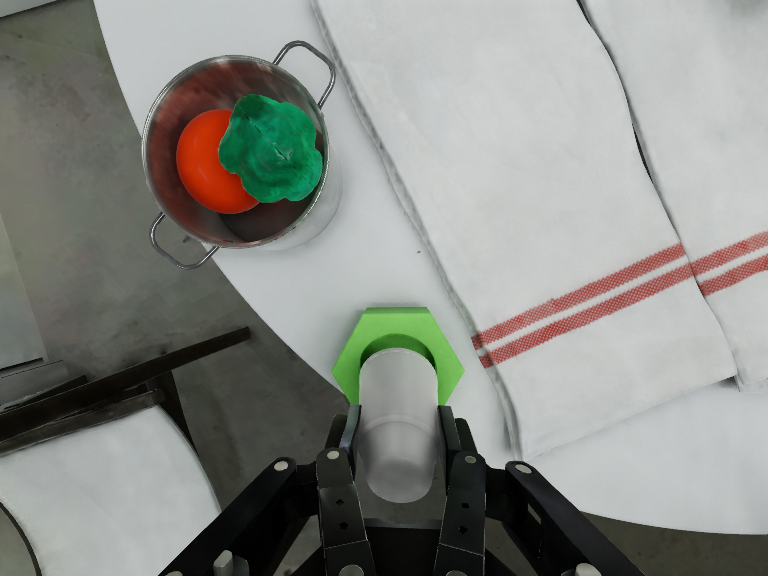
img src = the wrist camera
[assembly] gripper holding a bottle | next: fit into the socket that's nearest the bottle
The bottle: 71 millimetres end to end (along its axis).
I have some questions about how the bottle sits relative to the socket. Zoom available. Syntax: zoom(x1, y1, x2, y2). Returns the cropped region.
zoom(310, 300, 540, 530)
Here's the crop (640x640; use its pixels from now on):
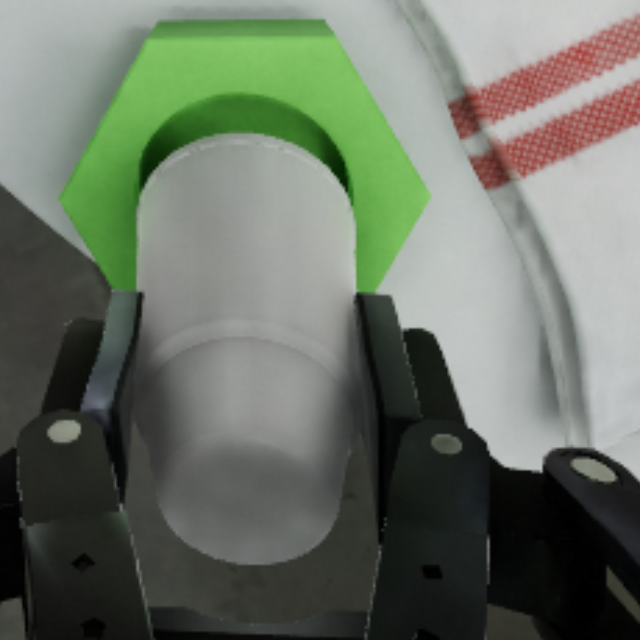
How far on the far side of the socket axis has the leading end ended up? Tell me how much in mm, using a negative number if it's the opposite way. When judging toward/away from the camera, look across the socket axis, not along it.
4
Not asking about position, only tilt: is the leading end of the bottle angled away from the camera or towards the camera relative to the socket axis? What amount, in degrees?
15° towards
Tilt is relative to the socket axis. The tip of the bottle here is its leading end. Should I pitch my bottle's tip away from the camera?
Yes.
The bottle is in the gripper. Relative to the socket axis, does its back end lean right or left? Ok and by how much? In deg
1° left
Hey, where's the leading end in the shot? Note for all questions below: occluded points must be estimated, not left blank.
x=245, y=226
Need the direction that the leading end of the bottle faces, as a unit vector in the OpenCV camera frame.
[0.03, -0.32, 0.95]
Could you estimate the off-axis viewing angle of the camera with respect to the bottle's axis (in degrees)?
33
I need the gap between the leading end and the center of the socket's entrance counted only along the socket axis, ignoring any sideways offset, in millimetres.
7
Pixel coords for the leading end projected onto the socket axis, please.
x=244, y=208
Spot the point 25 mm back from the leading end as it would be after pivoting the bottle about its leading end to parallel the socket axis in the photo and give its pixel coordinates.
x=246, y=267
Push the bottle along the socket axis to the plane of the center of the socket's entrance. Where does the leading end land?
x=245, y=215
